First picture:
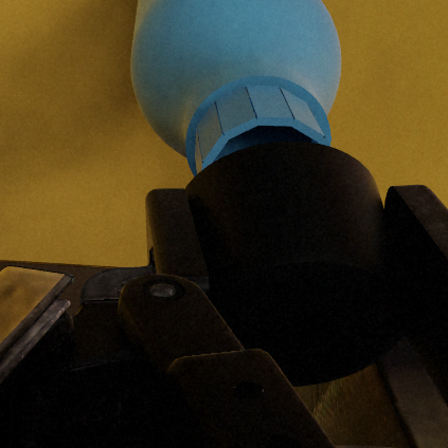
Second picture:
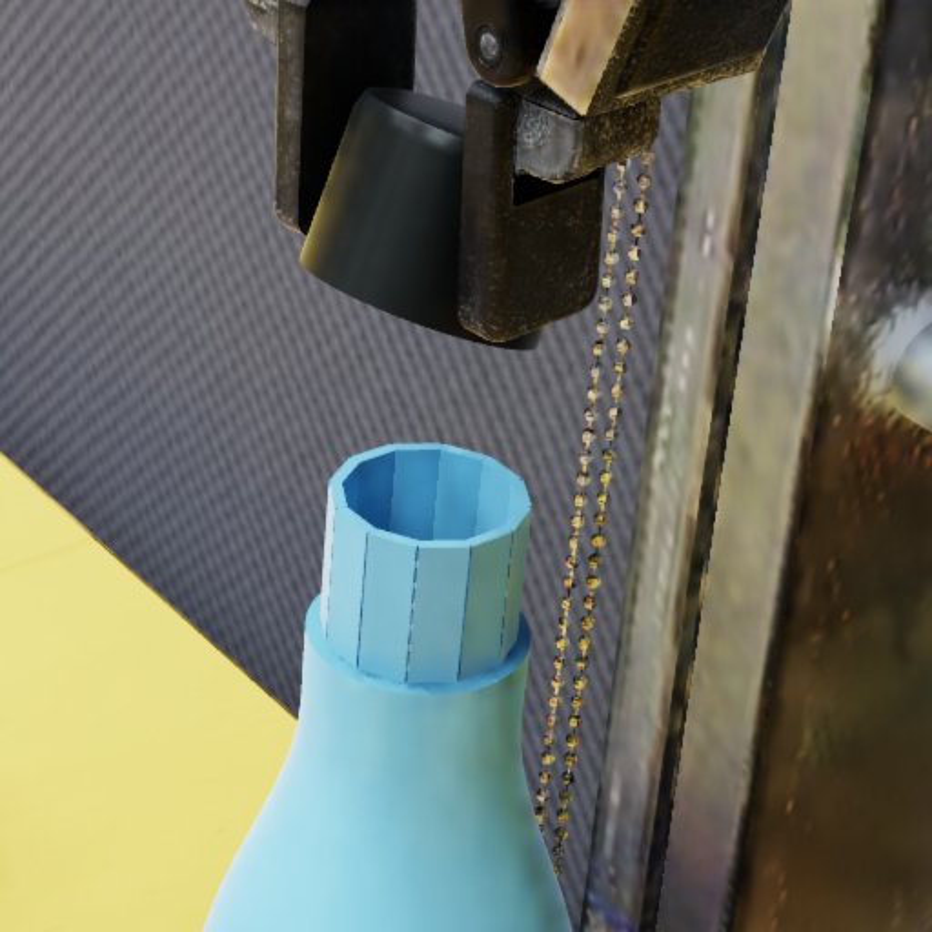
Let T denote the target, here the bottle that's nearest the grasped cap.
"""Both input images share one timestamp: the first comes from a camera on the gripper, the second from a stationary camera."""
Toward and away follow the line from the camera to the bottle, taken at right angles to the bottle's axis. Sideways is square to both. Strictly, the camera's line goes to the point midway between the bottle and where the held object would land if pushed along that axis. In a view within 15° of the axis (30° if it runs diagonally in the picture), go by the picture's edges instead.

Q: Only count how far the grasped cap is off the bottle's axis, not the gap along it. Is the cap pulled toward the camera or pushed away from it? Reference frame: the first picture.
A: pulled
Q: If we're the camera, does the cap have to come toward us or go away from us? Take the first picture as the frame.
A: away from us
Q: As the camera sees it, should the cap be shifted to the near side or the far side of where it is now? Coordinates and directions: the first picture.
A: the far side
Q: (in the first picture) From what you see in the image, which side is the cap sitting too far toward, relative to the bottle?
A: The left
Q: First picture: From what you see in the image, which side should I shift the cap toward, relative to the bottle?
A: The right
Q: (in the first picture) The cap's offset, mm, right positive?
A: -0.8 mm
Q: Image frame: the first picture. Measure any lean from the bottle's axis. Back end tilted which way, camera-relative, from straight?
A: Away from the camera.
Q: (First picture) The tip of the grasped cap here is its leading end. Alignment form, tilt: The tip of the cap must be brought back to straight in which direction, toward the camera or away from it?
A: The tip must be brought back 23° away from the camera.
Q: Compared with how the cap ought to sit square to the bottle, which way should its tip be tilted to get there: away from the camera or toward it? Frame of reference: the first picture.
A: Away from the camera
